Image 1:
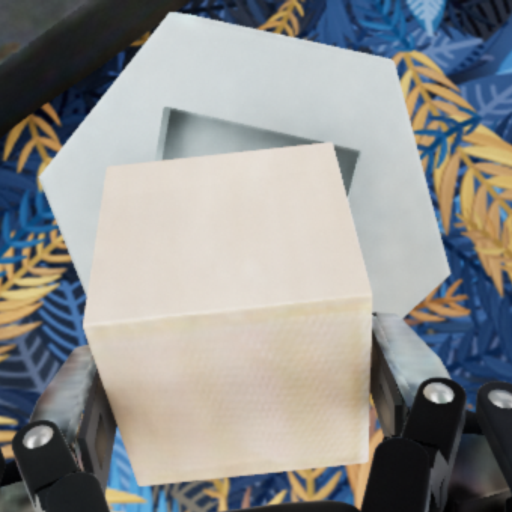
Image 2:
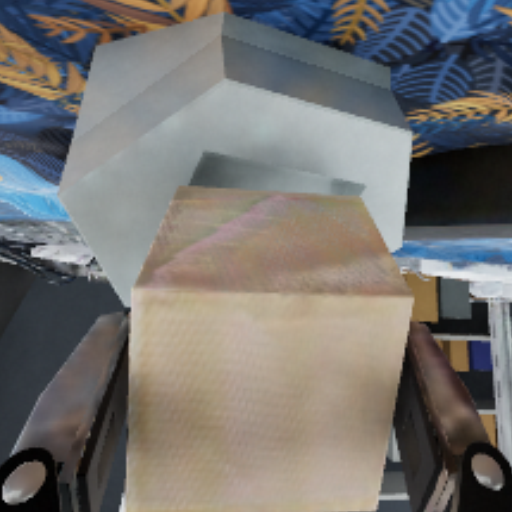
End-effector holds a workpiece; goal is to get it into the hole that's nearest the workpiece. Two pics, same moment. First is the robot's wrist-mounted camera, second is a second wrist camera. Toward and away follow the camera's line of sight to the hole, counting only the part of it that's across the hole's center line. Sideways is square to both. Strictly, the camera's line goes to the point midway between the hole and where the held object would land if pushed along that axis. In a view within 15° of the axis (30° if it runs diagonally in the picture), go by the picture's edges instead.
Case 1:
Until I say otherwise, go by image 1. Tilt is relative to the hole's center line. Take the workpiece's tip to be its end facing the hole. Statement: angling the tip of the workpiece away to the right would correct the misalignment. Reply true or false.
true
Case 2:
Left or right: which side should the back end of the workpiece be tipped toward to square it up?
Left
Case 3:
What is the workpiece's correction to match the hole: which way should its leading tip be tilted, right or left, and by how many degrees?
Right, 20 degrees
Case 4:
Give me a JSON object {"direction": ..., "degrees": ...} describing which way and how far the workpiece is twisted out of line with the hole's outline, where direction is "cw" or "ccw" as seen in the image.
{"direction": "ccw", "degrees": 16}
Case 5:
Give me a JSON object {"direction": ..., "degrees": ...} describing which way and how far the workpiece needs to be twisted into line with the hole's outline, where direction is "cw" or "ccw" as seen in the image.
{"direction": "cw", "degrees": 16}
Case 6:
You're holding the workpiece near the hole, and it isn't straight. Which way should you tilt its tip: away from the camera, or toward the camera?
away
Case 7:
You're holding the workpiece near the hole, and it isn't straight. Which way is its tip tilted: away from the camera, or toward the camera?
toward
